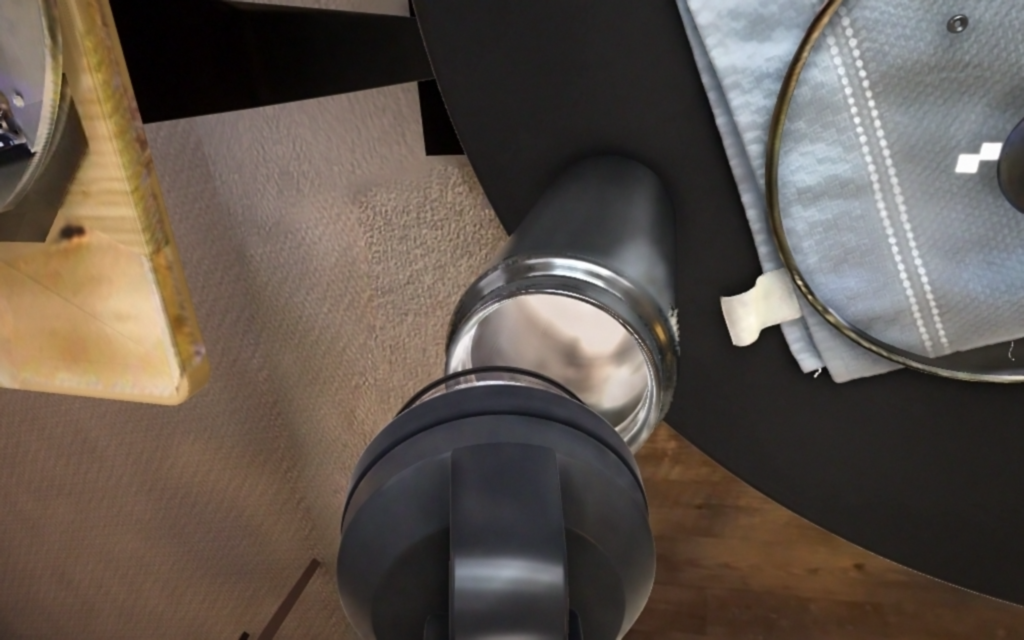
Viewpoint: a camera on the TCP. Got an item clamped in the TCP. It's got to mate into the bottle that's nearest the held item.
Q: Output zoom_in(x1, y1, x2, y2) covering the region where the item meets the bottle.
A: zoom_in(260, 160, 740, 640)
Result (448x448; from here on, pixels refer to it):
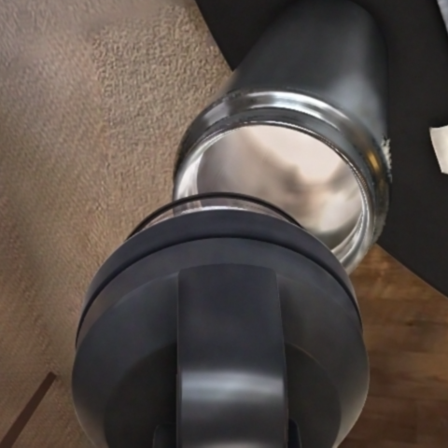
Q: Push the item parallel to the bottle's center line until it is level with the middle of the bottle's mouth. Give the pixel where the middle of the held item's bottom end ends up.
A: (239, 232)
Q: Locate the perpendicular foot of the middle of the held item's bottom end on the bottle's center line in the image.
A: (252, 266)
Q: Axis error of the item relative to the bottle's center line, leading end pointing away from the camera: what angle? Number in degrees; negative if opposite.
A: 6
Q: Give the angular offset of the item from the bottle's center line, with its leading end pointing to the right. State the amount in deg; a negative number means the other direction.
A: -14
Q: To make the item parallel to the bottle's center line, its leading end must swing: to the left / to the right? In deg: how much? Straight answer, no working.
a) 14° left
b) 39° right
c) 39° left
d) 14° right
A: d
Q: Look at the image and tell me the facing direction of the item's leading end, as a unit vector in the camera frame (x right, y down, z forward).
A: [-0.05, -0.38, 0.92]
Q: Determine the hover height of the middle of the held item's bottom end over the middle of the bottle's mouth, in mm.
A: 31.5 mm
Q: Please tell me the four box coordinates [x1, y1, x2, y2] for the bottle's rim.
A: [176, 126, 368, 295]
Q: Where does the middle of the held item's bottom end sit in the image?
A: (218, 283)
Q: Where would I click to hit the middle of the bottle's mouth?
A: (269, 216)
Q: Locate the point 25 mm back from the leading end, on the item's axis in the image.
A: (220, 336)
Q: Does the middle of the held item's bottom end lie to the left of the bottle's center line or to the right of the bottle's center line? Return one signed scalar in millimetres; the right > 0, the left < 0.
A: -8.1
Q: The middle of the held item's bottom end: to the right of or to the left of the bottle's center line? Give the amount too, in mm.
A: Left, 8.1 mm
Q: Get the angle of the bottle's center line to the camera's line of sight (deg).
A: 32°
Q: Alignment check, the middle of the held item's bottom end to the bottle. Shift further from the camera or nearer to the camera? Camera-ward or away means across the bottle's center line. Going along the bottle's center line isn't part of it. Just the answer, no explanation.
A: Nearer
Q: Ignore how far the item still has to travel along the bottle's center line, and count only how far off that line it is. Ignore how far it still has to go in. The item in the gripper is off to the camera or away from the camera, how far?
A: Away from the camera, 11.1 mm.
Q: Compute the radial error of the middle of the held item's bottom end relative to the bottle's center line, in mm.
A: 13.7 mm
